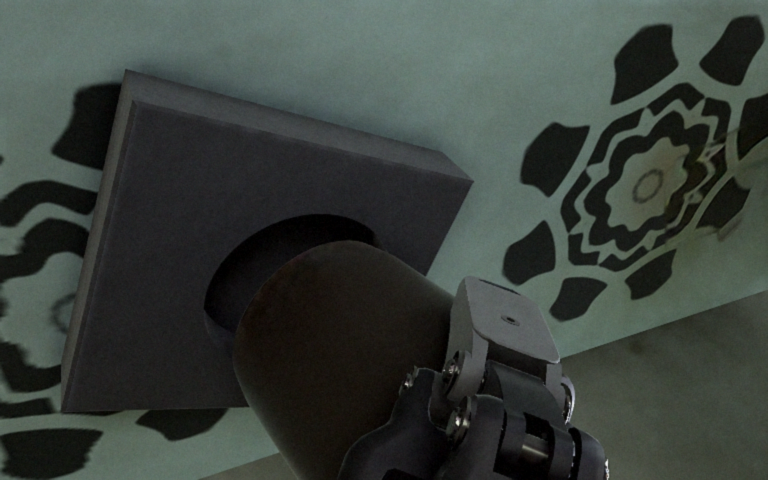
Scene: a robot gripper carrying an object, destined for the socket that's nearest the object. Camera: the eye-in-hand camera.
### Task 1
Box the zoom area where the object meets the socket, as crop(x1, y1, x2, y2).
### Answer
crop(90, 100, 470, 480)
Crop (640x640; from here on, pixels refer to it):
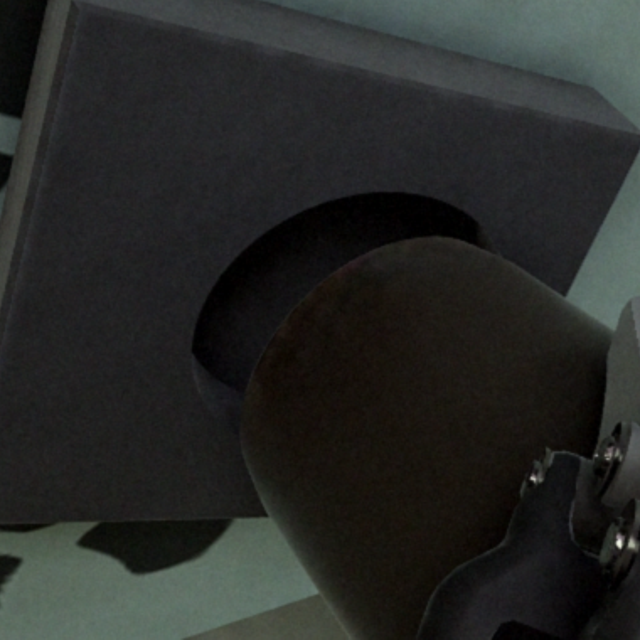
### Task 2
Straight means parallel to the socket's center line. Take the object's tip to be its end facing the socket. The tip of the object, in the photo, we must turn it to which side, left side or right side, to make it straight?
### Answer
right
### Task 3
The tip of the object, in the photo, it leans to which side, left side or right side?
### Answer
left
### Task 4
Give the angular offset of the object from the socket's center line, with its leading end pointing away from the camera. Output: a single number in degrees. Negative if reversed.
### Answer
-5
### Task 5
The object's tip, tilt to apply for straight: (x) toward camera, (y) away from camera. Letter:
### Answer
y
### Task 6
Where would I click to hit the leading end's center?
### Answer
(379, 369)
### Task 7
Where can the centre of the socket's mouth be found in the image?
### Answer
(359, 332)
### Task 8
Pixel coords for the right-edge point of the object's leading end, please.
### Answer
(495, 279)
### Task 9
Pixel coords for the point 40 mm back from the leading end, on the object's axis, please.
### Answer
(502, 493)
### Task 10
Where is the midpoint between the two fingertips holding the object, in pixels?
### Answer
(595, 504)
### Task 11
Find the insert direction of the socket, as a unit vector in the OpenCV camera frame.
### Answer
[-0.40, -0.54, 0.75]
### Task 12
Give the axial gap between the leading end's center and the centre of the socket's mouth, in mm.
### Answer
13.1 mm
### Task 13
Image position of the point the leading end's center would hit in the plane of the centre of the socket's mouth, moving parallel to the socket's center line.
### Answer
(360, 330)
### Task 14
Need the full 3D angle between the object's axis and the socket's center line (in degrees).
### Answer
16°
